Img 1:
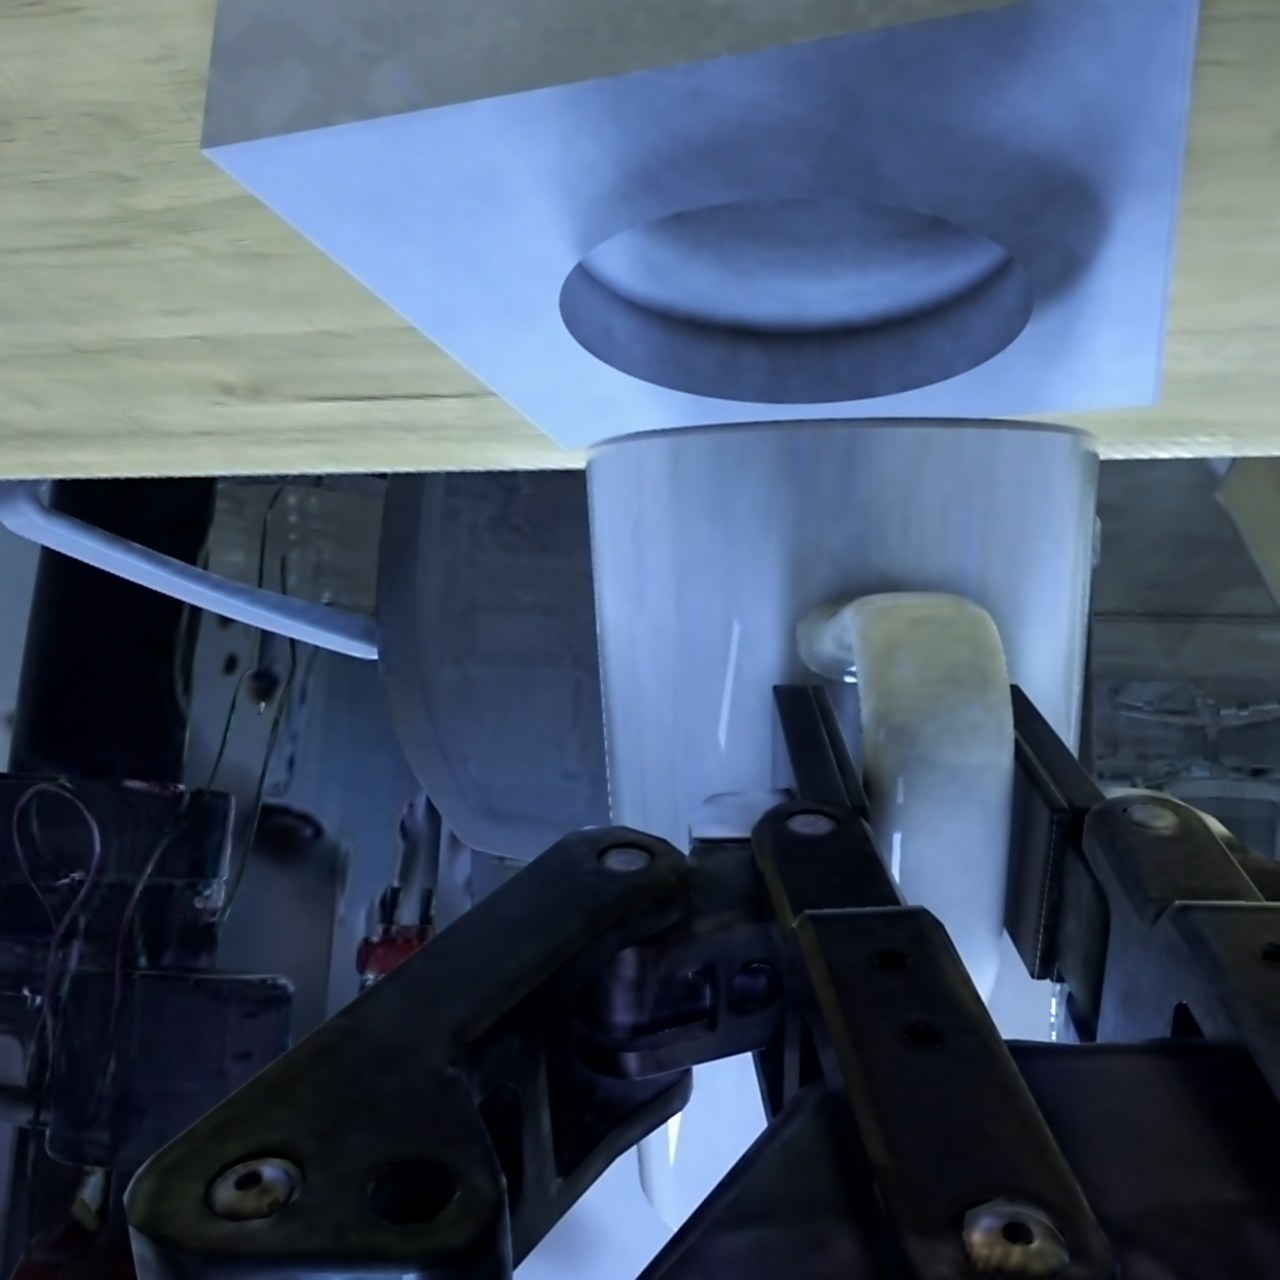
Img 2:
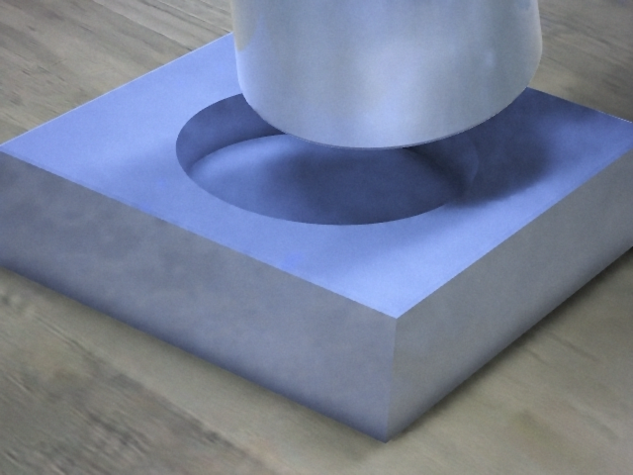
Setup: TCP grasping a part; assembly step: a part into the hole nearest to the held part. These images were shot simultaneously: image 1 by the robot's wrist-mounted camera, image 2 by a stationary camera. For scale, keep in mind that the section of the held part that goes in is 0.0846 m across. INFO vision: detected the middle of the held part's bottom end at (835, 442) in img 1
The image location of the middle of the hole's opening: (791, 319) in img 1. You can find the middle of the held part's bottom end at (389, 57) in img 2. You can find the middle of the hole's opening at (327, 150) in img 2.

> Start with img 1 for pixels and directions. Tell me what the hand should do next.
Swing the part's rear end 14° toward the camera, pivoting on its leading end. Shift the part 8.0 mm left and 13.6 mm away from the camera. Then slide it straight in.
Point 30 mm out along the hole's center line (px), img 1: (787, 477)
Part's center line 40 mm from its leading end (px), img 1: (835, 679)
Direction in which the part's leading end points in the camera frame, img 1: [-0.01, -1.00, -0.07]
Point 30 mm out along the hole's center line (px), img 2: (333, 52)
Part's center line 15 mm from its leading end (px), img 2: (384, 12)
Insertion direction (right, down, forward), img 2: [-0.06, 0.87, 0.50]
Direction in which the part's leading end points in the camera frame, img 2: [0.12, 0.76, 0.64]
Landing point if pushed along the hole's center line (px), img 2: (382, 148)
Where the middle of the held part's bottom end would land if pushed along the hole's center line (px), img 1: (838, 285)
